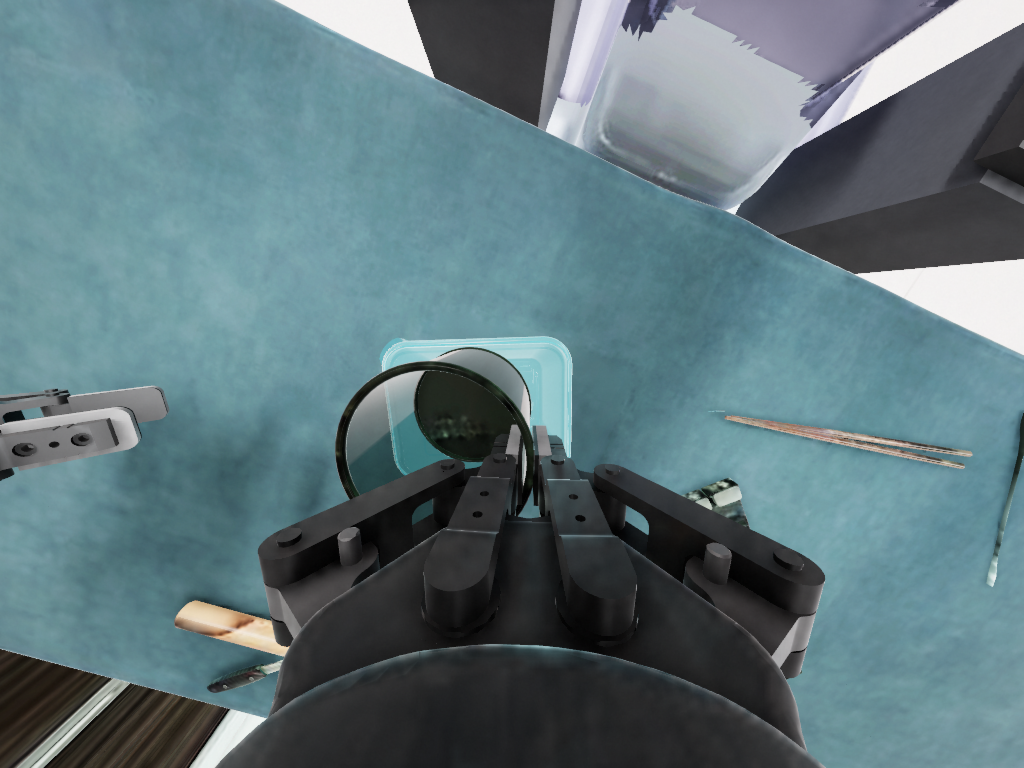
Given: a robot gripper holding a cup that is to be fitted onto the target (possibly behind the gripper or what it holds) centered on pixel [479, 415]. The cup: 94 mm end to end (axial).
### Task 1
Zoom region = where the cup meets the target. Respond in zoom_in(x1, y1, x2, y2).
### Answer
zoom_in(330, 310, 570, 550)
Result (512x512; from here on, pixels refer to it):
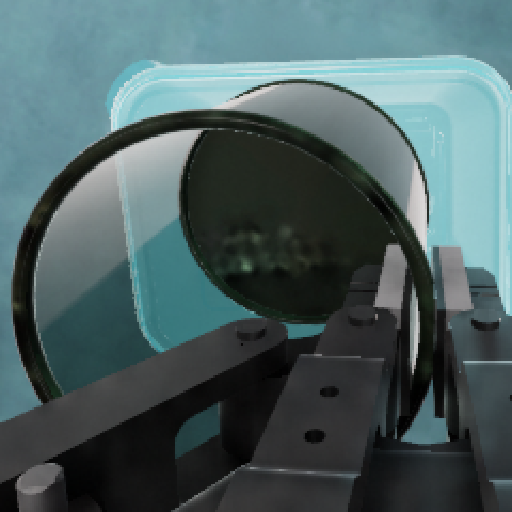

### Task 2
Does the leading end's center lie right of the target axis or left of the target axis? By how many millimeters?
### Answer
7 mm left

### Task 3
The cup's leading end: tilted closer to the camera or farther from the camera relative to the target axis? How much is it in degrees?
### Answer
1° farther

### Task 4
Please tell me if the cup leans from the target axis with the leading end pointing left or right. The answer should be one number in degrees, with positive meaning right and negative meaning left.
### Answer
4

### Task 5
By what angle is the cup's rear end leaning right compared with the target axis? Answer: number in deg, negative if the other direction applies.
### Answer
-4

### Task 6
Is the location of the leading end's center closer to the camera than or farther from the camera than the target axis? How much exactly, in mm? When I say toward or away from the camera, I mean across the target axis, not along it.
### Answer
10 mm closer

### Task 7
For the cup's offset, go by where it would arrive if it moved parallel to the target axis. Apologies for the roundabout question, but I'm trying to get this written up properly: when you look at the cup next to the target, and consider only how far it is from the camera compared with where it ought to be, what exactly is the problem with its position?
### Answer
It's too close to the camera
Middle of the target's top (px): [319, 224]
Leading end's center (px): [303, 204]
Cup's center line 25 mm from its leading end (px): [288, 226]
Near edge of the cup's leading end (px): [345, 86]
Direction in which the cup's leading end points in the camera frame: [0.06, -0.20, 0.98]
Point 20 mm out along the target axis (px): [312, 245]
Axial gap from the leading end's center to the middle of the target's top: 12 mm
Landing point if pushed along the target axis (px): [308, 193]
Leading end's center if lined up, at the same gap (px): [315, 237]
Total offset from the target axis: 12 mm
